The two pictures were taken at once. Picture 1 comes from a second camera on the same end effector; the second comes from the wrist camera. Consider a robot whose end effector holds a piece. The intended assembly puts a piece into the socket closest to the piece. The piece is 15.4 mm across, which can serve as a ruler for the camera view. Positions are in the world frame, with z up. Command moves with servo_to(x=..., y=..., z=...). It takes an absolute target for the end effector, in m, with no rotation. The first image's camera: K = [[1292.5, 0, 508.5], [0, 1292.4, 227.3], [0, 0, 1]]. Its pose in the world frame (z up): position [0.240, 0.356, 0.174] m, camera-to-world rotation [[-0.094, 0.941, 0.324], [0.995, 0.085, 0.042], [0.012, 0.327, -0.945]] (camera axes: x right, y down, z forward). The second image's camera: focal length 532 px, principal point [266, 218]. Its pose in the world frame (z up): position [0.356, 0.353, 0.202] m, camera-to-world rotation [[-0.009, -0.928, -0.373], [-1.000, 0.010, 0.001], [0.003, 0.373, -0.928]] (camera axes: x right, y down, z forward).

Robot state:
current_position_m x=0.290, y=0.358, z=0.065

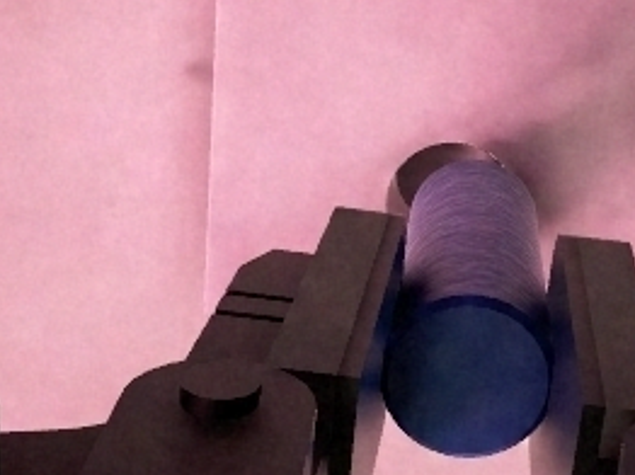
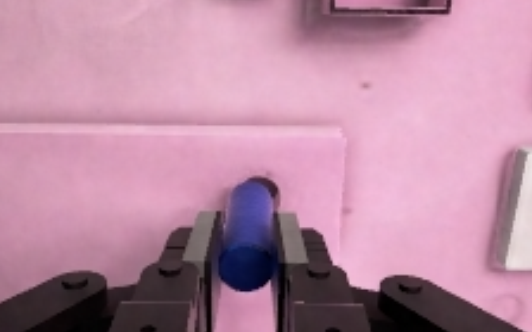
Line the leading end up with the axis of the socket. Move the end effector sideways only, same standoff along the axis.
servo_to(x=0.290, y=0.355, z=0.065)
